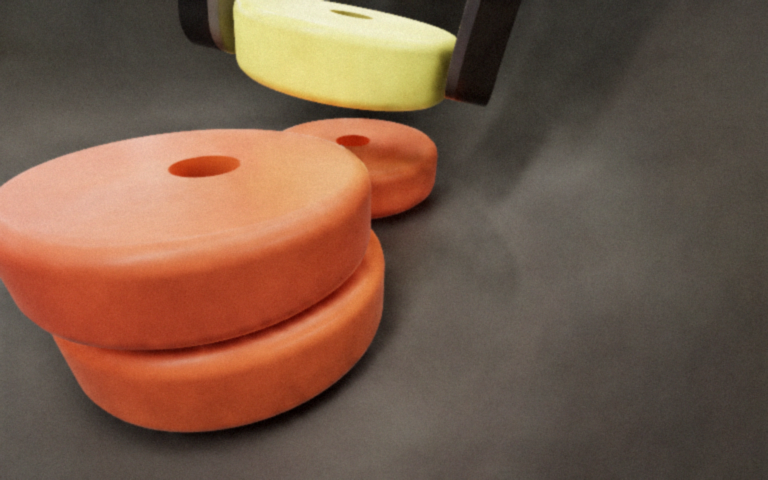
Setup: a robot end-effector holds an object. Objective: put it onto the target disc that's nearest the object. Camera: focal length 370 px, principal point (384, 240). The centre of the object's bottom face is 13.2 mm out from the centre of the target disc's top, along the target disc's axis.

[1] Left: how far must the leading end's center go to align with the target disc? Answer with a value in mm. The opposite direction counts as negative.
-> -1.3
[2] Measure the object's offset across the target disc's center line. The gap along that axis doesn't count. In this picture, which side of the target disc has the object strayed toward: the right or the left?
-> It has strayed toward the left.
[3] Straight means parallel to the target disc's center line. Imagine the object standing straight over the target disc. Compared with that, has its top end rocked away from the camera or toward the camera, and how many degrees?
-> Toward the camera, 3.4 degrees.
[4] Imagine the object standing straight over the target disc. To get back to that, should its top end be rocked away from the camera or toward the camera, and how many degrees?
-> Away from the camera, 3.4 degrees.
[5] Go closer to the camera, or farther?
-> Farther.
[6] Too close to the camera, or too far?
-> Too close.
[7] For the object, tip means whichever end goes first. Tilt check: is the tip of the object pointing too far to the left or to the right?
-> left
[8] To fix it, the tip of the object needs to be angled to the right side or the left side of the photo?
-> It needs to be angled to the right side.
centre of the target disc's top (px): (353, 138)
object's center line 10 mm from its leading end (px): (352, 16)
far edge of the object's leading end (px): (347, 58)
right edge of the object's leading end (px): (443, 94)
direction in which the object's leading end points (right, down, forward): [-0.17, 0.80, 0.58]
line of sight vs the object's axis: 76.9 deg
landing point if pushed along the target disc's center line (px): (347, 148)
